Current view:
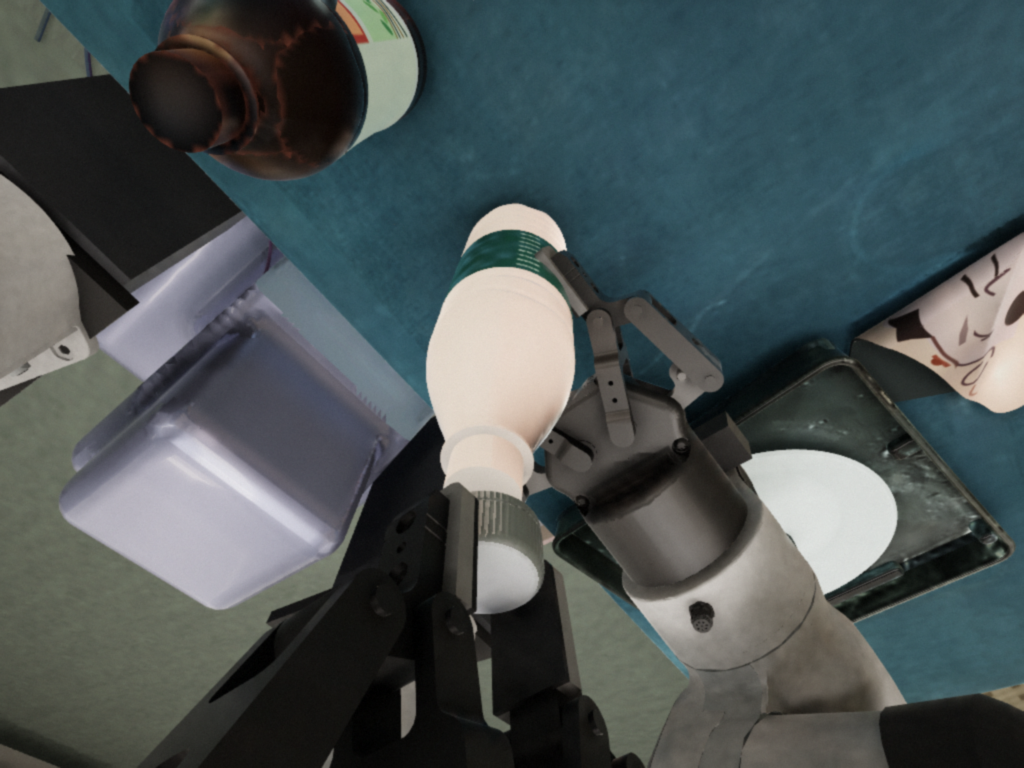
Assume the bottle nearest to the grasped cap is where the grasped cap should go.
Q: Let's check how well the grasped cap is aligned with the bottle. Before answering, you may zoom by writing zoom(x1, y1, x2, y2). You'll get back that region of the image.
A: zoom(380, 450, 570, 640)
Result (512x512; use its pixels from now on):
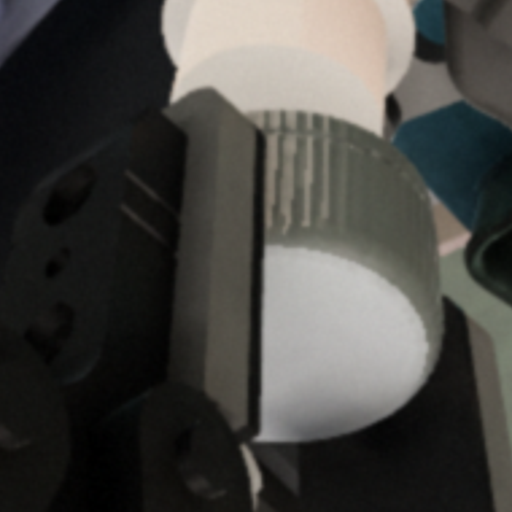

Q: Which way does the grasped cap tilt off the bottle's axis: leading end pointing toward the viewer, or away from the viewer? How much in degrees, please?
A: 1 degree away

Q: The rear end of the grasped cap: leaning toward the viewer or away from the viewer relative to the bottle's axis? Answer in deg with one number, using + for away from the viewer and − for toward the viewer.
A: -1

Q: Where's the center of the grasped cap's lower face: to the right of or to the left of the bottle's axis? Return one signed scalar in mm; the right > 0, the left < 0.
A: 2.4

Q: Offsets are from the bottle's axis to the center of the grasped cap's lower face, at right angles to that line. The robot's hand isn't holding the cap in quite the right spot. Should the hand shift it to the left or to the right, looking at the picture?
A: It should shift it to the left.

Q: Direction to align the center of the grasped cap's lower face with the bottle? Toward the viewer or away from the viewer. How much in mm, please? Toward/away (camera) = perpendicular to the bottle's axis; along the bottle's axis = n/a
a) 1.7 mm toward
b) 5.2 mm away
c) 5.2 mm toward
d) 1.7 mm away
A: d

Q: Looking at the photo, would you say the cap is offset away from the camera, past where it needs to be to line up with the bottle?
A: No

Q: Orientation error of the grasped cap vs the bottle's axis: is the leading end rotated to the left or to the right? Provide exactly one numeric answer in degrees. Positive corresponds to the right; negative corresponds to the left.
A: -3

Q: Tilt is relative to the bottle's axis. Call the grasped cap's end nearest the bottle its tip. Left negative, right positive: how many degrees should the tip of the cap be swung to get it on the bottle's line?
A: 3°
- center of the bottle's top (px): [275, 125]
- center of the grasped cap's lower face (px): [284, 216]
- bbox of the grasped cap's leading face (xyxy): [135, 106, 433, 314]
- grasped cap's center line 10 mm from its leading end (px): [279, 291]
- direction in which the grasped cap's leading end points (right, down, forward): [0.01, -0.54, 0.84]
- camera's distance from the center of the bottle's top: 17.6 cm

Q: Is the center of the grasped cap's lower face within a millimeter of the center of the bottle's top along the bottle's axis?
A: no
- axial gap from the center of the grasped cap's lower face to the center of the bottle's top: 14.8 mm
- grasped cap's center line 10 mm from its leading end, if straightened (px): [274, 292]
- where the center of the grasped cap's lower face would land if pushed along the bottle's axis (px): [297, 117]
